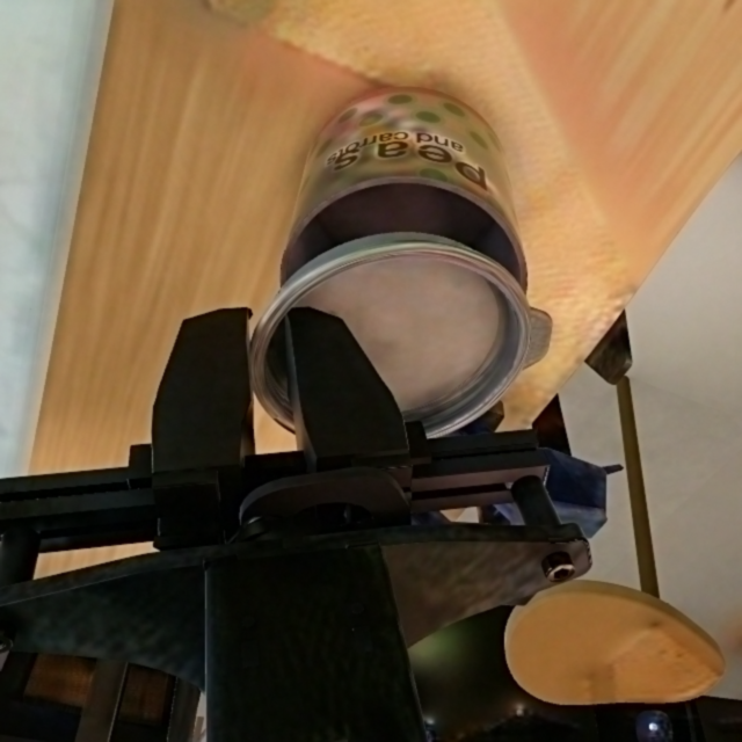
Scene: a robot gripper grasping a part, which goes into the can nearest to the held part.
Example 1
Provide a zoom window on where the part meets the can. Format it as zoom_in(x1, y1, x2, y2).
zoom_in(250, 20, 660, 430)
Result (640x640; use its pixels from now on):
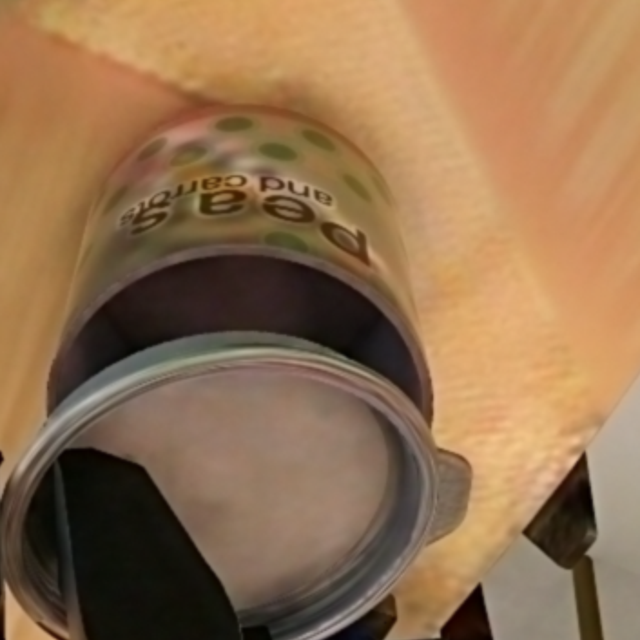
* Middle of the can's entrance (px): (237, 421)
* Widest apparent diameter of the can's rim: 366 px
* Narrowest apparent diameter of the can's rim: 300 px
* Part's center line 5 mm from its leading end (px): (219, 513)
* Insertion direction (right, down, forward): [0.05, -0.65, 0.76]
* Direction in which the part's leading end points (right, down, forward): [-0.16, -0.72, 0.68]
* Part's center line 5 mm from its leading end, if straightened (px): (212, 511)
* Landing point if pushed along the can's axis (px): (217, 411)

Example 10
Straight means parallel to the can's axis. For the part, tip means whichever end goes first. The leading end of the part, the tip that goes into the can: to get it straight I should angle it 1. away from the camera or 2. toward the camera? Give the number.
1

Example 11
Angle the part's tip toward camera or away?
away

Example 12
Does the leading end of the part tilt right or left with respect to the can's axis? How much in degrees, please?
12° left

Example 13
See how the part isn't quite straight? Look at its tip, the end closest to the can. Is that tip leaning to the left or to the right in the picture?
Left

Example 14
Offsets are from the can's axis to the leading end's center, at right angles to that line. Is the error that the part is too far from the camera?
No

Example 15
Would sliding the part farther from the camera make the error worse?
No
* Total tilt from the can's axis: 13°
